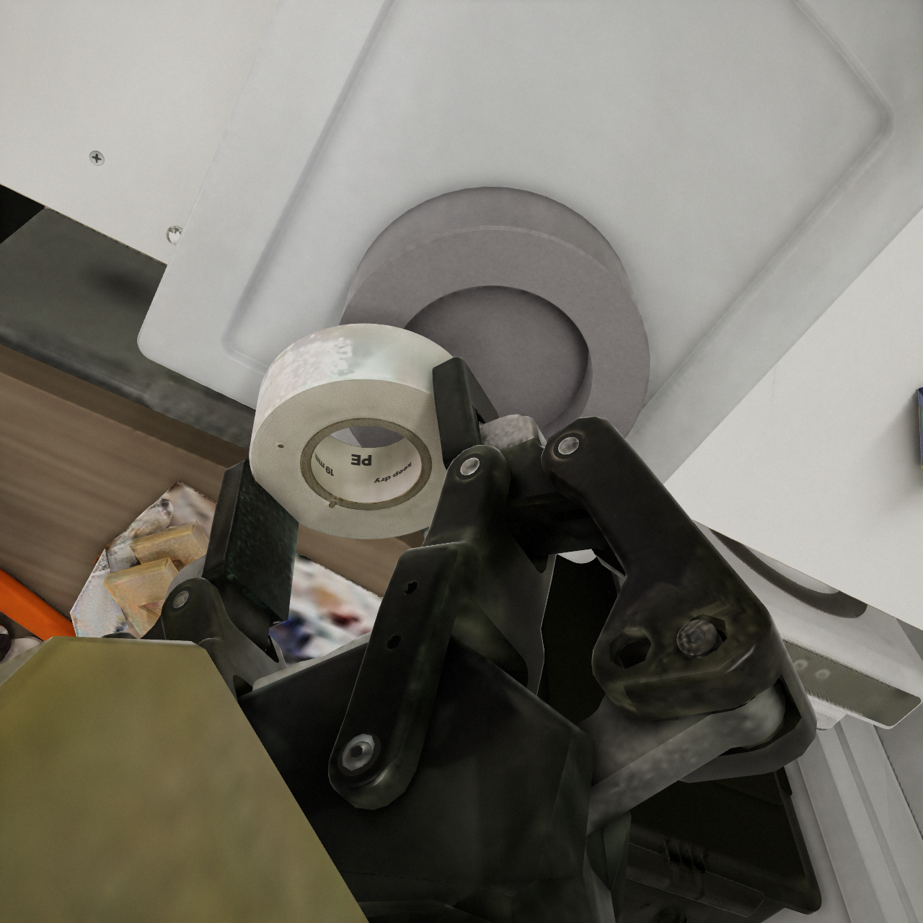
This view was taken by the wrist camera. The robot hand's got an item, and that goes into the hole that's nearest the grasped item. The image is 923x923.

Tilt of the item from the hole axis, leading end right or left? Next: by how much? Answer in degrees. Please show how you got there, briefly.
Leading end at (368, 410)
20 mm back along its center line: (366, 466)
If it were straight, that would be at (358, 456)
The difference has a component of 7.8 px right
At about 4.27 px/mm, that's 7.8 / 4.27 = 1.8 mm
Its rear end leans asin(1.8 / 20) = 5° that way, so its leading end points left
So: left, 5°
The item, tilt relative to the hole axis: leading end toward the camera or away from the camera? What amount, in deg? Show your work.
If it were straight, the item would be seen about 33° from end-on
It's seen about 42° from end-on
Its rear end leans 42 - 33 = 9° away from the camera, so its leading end points toward the camera
So: toward, 9°
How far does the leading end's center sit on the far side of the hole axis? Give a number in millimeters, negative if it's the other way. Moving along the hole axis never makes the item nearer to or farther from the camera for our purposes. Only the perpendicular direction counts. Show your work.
Leading end at (368, 410), hole at (490, 380)
Gap along the axis ≈ 30.0 mm
Pushed straight in, it lands at (379, 353)
Its miss has a component of 15.8 px toward the camera
Scale that way ≈ 3.09 px/mm
Offset = 15.8 / 3.09 = 5.1 mm
So: -5.1
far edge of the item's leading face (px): (365, 484)
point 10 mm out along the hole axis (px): (490, 398)
